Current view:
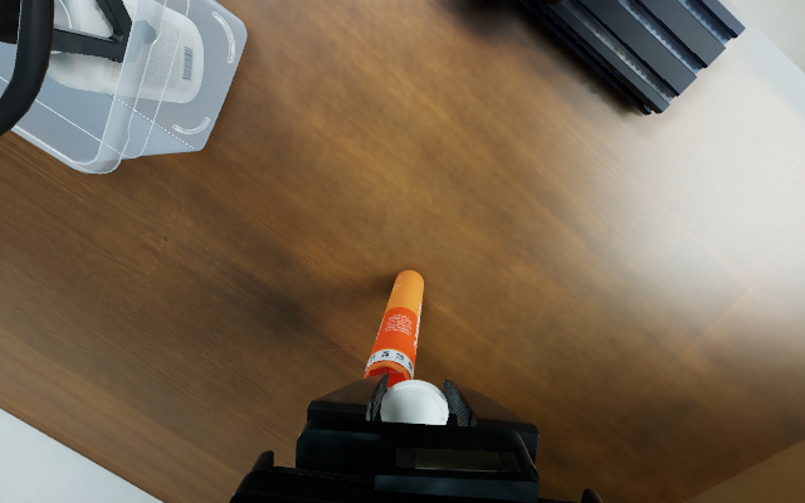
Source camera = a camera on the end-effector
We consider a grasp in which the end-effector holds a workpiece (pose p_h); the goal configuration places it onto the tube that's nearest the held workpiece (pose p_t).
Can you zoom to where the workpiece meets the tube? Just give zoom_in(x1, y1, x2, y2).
zoom_in(310, 280, 490, 460)
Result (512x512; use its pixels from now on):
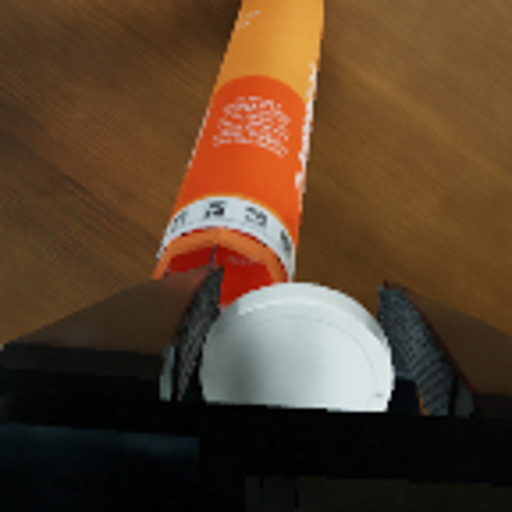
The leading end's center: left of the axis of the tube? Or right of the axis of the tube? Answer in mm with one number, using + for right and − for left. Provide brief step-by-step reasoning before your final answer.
Leading end at (296, 360), tube at (218, 298)
Gap along the axis ≈ 11.5 mm
Pushed straight on, it lands at (301, 312)
Its miss has a component of 83.5 px right
Scale that way ≈ 5.15 px/mm
Offset = 83.5 / 5.15 = 16.2 mm
Answer: 16.2
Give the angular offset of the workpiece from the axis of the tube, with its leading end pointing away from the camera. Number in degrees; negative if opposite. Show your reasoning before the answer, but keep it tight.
If it were straight, the workpiece would be seen about 46° from end-on
It's seen about 43° from end-on
Its back end leans 46 - 43 = 3° towards the camera, so its leading end points away from the camera
Answer: 3
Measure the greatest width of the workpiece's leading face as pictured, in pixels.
187 px
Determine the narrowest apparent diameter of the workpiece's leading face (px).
152 px
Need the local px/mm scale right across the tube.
5.1
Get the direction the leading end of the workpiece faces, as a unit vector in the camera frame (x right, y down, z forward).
[0.04, -0.29, 0.96]
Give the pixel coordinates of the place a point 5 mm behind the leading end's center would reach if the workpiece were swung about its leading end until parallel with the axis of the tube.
(293, 382)
